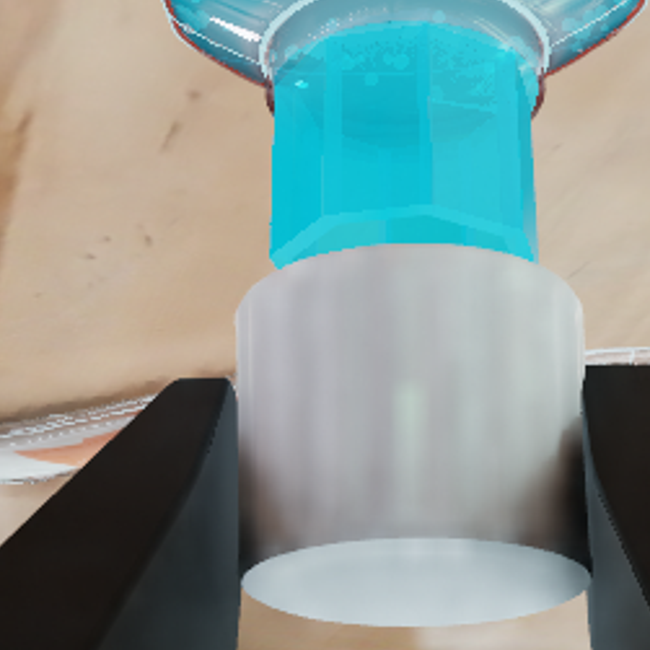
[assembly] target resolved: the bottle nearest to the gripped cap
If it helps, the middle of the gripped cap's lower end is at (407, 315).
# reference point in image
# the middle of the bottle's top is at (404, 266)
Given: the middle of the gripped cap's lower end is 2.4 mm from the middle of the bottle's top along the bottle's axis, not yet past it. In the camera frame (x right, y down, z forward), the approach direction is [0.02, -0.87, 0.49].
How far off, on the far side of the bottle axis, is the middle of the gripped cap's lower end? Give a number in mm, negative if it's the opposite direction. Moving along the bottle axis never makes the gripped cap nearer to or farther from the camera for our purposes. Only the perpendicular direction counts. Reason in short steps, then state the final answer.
Leading end at (407, 315), bottle at (404, 266)
Gap along the axis ≈ 2.4 mm
Pushed straight on, it lands at (407, 282)
Its miss has a component of 15.9 px farther from the camera
Scale that way ≈ 6.42 px/mm
Offset = 15.9 / 6.42 = 2.5 mm
So: 2.5
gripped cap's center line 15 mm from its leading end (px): (413, 536)
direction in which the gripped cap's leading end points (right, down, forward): [0.01, -0.88, 0.47]
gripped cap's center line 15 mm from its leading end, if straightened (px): (410, 535)
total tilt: 1°
